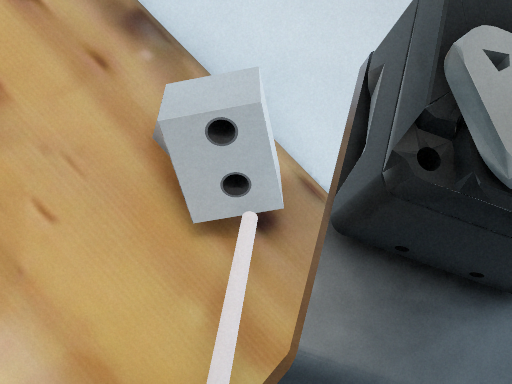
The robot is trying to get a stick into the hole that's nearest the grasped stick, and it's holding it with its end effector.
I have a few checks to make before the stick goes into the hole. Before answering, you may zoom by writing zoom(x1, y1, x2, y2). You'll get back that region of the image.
zoom(190, 150, 310, 270)
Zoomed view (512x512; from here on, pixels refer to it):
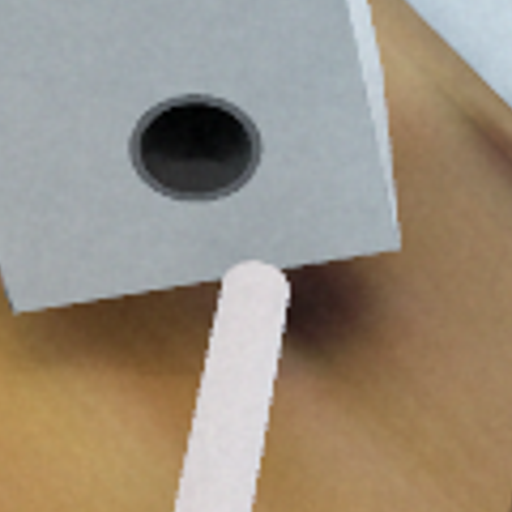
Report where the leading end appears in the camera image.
(256, 285)
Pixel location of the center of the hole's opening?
(195, 149)
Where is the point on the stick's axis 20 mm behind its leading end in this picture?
(232, 407)
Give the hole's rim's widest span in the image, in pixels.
112
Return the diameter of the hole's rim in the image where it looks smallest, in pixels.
90
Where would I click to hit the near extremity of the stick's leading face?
(256, 259)
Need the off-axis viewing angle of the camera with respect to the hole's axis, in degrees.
36
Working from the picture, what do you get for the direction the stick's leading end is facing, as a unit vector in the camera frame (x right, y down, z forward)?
[0.11, -0.58, 0.81]
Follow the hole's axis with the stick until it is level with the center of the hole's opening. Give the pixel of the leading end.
(253, 137)
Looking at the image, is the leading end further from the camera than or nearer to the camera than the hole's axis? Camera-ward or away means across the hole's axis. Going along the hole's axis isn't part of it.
Nearer
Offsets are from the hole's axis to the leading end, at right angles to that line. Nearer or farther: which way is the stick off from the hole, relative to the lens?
Nearer
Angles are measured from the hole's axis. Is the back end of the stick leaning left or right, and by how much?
Left, 8°
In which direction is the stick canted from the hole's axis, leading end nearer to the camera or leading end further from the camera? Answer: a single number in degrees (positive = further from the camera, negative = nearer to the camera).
1
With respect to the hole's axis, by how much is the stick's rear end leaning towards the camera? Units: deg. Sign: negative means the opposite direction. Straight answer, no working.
1
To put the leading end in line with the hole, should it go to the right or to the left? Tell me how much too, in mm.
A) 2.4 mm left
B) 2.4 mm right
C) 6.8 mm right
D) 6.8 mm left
D
